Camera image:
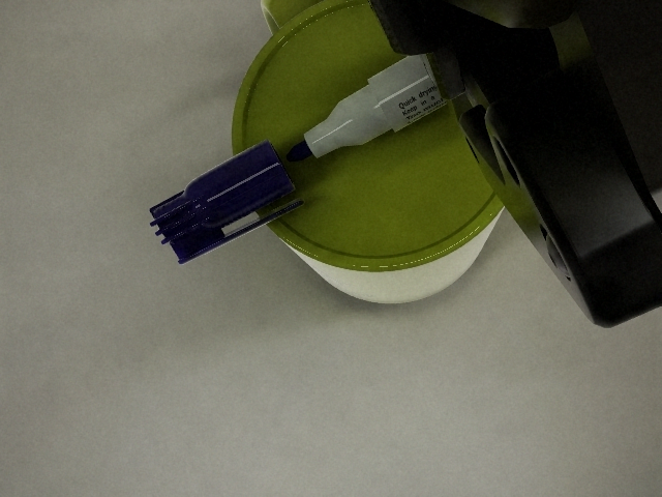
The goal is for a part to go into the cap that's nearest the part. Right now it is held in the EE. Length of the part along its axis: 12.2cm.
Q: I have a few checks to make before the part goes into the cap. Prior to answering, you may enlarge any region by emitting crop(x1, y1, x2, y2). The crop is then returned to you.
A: crop(250, 90, 380, 220)
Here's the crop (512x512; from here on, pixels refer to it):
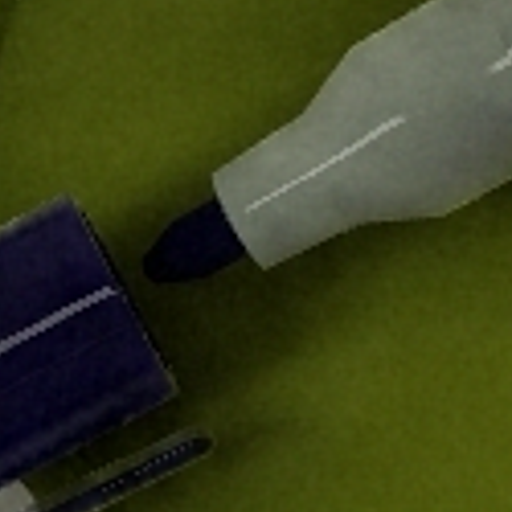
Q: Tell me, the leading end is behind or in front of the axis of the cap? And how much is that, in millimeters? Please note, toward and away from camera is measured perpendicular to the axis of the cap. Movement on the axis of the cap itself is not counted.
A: Can't tell exactly from this view: somewhere between 10 mm in front and 20 mm behind. A closer look or another angle would help.
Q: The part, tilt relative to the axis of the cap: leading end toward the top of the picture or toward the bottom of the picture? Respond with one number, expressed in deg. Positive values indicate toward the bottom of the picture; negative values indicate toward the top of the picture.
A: 1
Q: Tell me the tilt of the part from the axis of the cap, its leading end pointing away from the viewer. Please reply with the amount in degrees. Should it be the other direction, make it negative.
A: 11
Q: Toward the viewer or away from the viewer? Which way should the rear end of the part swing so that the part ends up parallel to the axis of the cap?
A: Away
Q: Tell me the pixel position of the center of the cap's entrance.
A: (125, 291)
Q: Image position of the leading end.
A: (143, 275)
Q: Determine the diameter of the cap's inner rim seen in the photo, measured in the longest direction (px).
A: 197 px
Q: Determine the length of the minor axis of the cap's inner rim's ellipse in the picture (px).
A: 7 px
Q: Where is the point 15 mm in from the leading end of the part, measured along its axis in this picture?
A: (337, 165)
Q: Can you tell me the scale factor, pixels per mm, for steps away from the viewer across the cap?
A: 0.6
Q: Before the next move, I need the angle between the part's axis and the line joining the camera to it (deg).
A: 78 degrees
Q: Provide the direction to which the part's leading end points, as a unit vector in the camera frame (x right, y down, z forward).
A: [-0.87, 0.45, 0.22]
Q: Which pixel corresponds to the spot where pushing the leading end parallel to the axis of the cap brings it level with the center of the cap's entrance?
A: (121, 286)
